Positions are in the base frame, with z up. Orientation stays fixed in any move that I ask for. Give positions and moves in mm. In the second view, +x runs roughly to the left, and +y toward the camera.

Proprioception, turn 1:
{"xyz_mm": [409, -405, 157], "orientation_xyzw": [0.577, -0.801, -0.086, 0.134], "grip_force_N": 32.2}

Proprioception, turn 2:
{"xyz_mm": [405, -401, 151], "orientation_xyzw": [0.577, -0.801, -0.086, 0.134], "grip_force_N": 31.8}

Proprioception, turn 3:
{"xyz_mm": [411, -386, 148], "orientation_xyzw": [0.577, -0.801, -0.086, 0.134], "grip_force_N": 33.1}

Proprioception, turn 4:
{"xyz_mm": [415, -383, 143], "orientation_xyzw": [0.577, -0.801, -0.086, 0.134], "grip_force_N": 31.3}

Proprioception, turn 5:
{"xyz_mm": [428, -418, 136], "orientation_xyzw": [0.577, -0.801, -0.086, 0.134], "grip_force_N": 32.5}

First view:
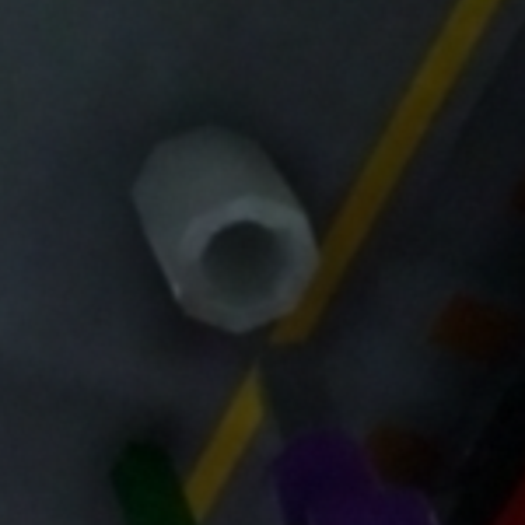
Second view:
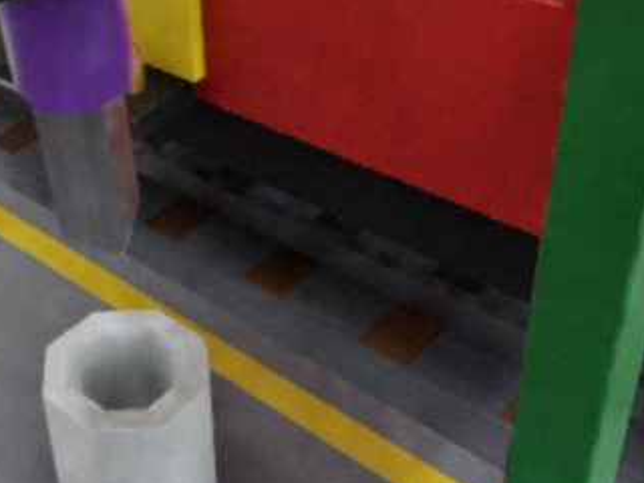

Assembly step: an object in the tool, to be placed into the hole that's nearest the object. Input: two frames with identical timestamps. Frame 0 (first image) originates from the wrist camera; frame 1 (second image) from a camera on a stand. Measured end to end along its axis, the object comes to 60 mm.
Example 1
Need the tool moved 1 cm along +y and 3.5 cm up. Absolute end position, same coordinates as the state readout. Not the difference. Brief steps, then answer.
Now at [428, -418, 136]
Move by [0, 10, 35]
x: 428 + 0 = 428
y: -418 + 10 = -408
z: 136 + 35 = 171
So: [428, -408, 171]
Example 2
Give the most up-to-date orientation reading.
[0.577, -0.801, -0.086, 0.134]
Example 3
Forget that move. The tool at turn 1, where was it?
[409, -405, 157]
